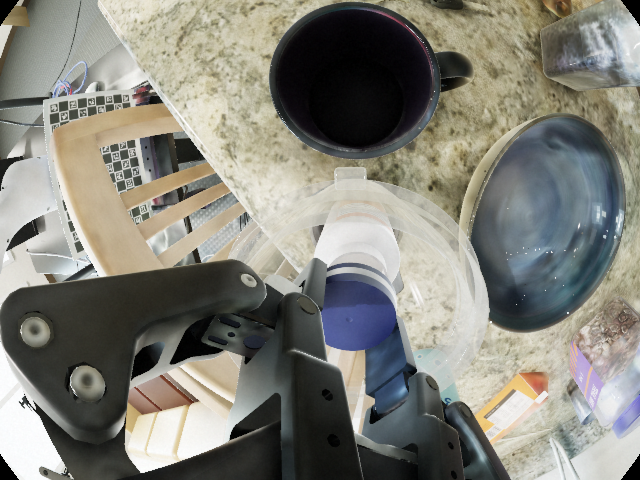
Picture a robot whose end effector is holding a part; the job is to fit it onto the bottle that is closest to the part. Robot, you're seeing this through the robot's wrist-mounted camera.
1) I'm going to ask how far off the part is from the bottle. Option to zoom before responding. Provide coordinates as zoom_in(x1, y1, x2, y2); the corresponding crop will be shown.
zoom_in(270, 220, 400, 350)
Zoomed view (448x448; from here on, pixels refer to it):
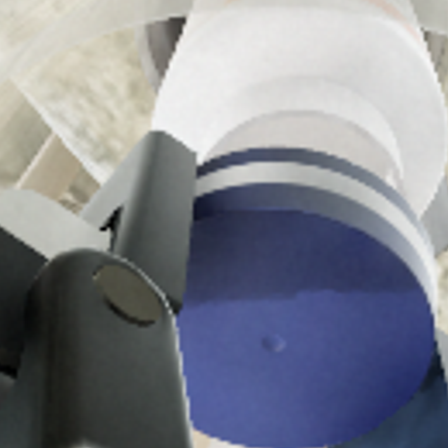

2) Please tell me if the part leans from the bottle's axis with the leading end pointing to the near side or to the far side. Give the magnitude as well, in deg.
Near side, 2°

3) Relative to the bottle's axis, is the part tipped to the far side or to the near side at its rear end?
Far side
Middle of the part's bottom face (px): [282, 278]
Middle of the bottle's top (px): [298, 208]
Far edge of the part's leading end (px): [276, 388]
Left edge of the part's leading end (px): [132, 265]
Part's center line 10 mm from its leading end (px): [275, 326]
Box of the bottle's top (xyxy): [190, 109, 406, 296]
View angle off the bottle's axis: 30°
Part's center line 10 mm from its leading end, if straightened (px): [279, 323]
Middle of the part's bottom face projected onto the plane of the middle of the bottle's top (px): [286, 216]
